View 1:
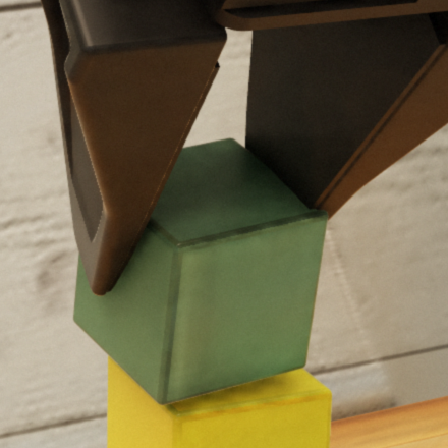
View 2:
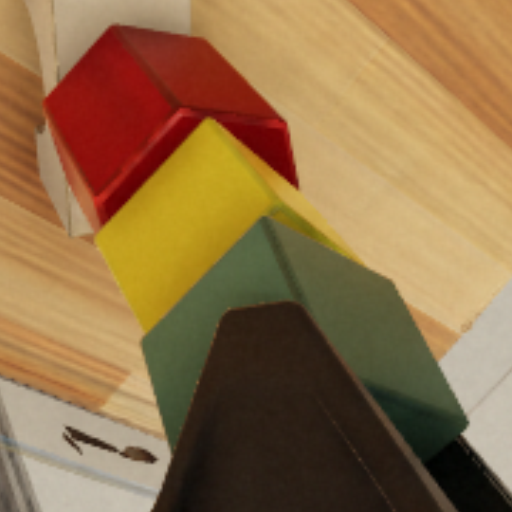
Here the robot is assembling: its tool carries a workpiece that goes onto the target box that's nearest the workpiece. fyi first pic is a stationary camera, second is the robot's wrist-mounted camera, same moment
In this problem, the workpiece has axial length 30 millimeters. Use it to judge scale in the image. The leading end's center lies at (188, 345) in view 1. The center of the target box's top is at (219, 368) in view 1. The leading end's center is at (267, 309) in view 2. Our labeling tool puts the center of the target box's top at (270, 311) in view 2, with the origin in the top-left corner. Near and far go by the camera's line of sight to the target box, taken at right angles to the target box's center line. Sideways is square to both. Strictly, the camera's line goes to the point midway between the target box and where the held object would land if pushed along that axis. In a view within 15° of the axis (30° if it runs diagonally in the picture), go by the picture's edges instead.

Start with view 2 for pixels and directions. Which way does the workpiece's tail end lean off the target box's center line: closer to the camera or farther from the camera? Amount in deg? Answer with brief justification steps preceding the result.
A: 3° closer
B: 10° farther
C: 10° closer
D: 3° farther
Leading end at (267, 309)
10 mm back along its center line: (288, 358)
If it were straight, that would be at (297, 349)
The difference has a component of 2.3 px farther from the camera
At about 4.56 px/mm, that's 2.3 / 4.56 = 0.5 mm
Its tail end leans asin(0.5 / 10) = 3° that way, so its leading end points closer to the camera
=> D
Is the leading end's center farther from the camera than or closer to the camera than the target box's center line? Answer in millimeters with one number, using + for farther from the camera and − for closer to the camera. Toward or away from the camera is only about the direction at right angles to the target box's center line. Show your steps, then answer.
View 2: leading end at (267, 309), target box at (270, 311)
View 1: leading end at (188, 345), target box at (219, 368)
Let g be the gap along the axis, d the offset away from view 2's camera, and s the offset to the right in view 2
s ≈ -0.1 mm
In view 2 it looks -0.5 mm out along the axis: 0.72 g + 0.69 d = -0.5
In view 1 it looks -5.3 mm across the axis (right is positive): 0.98 d - 0.19 s = -5.3
Solving: g = 4.5 mm, d = -5.4 mm
=> -5.4
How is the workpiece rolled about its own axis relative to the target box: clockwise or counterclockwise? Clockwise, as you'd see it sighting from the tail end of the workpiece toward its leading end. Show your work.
Across its leading end, its midline runs from (207, 367) to (332, 246)
Matched to the target box, that would run from (197, 362) to (342, 252)
So it's rolled about 9° counterclockwise
=> counterclockwise
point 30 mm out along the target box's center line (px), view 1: (223, 200)
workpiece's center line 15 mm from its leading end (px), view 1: (197, 268)
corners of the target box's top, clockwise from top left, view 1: (107, 349), (259, 326), (335, 389), (175, 415)
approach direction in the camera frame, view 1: [0.00, 0.94, 0.35]
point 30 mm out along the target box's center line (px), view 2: (361, 438)
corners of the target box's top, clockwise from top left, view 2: (282, 201), (381, 284), (259, 405), (146, 339)
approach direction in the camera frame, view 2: [-0.42, -0.46, 0.78]
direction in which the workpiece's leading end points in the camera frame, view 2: [-0.29, -0.58, 0.76]
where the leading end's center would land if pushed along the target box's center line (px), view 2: (255, 292)
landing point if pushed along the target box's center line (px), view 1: (187, 370)
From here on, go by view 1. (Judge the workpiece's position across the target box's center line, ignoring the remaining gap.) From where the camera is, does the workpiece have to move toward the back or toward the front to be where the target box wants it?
back
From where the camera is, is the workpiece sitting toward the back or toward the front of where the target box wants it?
front
